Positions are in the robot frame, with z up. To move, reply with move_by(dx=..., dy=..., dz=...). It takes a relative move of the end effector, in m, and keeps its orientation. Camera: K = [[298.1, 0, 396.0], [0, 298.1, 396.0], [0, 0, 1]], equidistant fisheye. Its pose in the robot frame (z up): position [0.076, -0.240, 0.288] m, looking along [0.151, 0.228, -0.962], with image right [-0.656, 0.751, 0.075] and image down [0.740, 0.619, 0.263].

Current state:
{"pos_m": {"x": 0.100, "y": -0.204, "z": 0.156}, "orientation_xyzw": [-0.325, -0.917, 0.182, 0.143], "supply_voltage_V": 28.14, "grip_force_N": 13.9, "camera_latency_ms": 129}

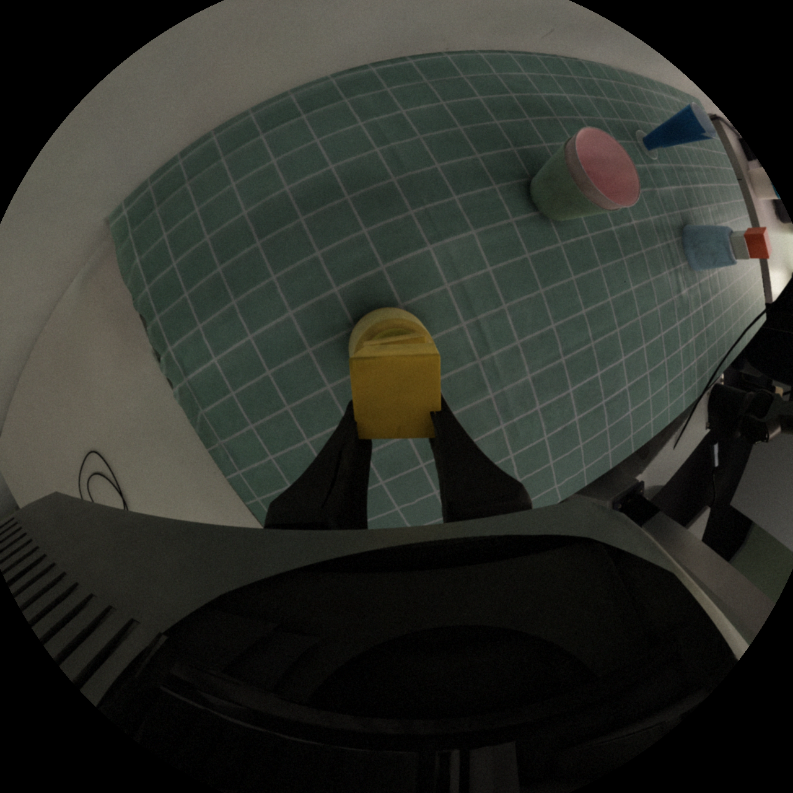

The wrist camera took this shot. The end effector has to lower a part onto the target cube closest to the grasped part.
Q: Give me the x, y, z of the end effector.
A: {"x": 0.100, "y": -0.204, "z": 0.156}
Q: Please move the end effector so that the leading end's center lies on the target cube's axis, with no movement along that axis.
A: move_by(dx=0.000, dy=0.000, dz=0.000)
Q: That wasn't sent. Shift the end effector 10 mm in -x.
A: move_by(dx=-0.010, dy=0.000, dz=0.000)
